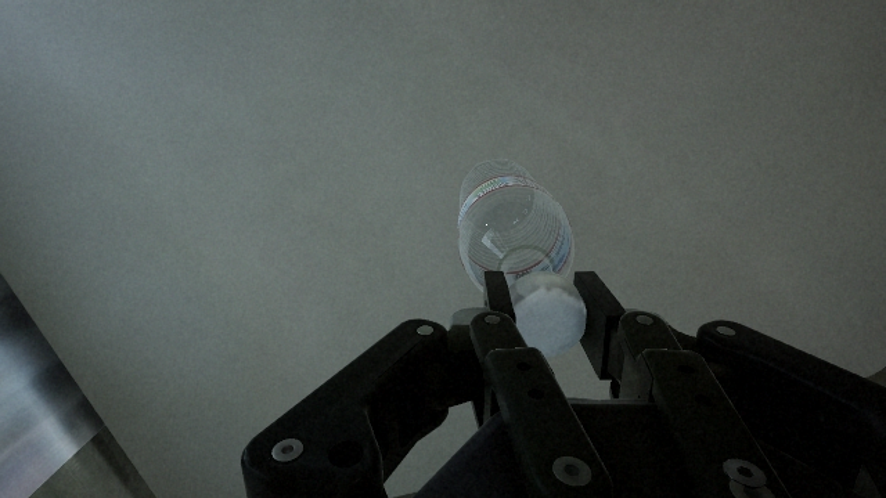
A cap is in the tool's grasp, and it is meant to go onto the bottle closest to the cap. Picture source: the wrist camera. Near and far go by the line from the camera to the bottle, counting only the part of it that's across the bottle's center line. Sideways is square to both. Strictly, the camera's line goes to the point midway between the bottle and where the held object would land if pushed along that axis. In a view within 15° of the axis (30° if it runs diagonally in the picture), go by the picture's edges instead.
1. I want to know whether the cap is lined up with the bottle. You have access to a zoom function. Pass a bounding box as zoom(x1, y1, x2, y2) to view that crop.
zoom(470, 200, 650, 380)
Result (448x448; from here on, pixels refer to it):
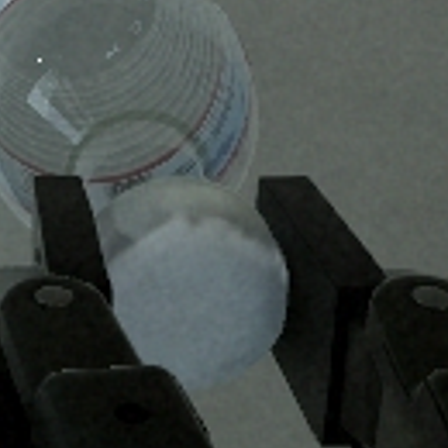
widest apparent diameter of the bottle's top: 129 px
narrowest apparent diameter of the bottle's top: 115 px
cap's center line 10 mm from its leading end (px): (187, 300)
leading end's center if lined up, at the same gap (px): (185, 307)
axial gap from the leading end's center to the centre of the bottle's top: 39.1 mm
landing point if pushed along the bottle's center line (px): (135, 168)
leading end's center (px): (173, 267)
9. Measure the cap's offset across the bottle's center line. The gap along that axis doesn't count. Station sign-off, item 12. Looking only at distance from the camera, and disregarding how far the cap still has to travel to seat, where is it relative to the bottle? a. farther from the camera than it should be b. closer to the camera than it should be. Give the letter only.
b
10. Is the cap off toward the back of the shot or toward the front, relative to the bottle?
Toward the front
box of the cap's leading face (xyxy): [73, 174, 273, 354]
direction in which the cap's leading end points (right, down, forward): [0.02, -0.33, 0.94]
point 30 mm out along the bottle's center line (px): (175, 278)
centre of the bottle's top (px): (146, 202)
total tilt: 1.3 degrees
